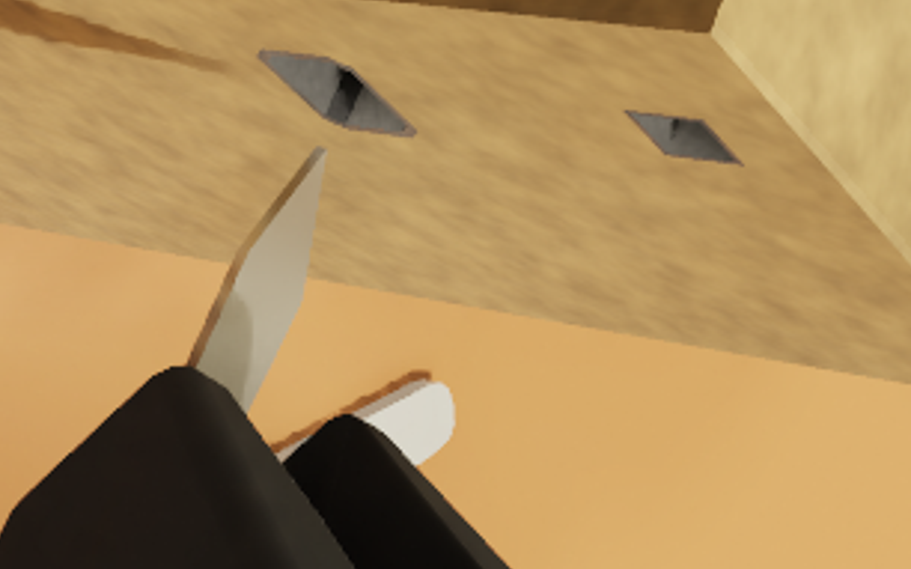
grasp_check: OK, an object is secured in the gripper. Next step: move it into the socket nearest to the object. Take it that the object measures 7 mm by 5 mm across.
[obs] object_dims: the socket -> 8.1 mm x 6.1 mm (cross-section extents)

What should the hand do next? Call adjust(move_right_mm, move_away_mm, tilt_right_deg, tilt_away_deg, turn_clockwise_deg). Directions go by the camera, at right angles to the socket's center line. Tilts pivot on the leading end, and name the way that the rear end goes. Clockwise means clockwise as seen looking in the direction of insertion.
adjust(-0.4, -0.3, 1, 1, -2)
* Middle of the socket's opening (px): (337, 94)
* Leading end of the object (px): (322, 148)
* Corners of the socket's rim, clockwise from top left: (259, 53), (341, 63), (415, 133), (333, 122)
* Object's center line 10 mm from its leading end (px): (252, 304)
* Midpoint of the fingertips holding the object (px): (197, 472)
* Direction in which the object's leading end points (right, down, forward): [0.38, -0.83, 0.41]
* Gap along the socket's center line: 3.2 mm
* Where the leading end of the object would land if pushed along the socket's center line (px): (343, 98)
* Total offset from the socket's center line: 0.6 mm
